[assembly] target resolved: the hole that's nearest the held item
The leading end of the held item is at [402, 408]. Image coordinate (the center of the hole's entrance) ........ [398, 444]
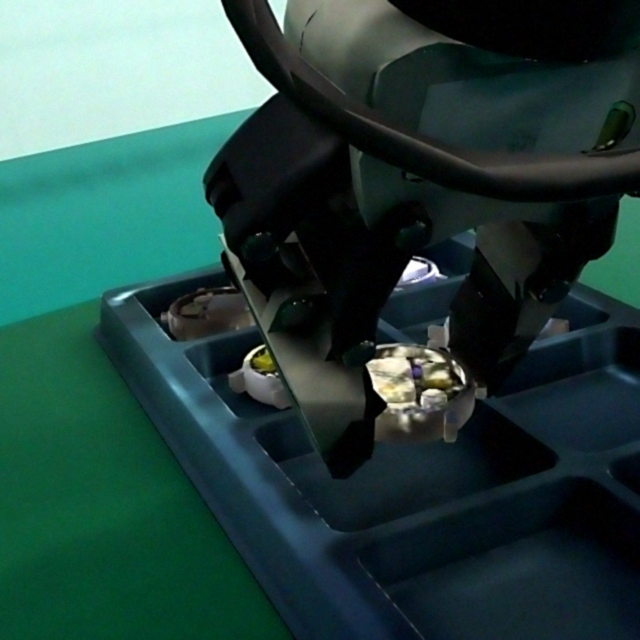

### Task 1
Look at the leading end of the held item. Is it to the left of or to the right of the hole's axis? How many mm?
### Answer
1.7 mm right

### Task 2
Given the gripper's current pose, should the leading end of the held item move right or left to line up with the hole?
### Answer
left

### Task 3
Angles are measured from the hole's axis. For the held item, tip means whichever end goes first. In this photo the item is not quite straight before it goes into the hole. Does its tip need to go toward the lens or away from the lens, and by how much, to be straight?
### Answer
Toward the lens, 5.4°

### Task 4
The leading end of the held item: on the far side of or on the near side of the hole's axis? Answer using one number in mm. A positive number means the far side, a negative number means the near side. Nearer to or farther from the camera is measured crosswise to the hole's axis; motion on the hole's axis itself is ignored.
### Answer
+2.1
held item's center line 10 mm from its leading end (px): [403, 375]
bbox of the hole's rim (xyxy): [246, 374, 567, 537]
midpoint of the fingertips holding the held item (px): [385, 392]
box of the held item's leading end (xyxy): [333, 373, 471, 447]
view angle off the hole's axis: 60.9°
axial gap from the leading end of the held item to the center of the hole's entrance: 9.7 mm
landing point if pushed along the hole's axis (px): [404, 440]
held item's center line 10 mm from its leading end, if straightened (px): [400, 373]
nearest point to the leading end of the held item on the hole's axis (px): [395, 412]
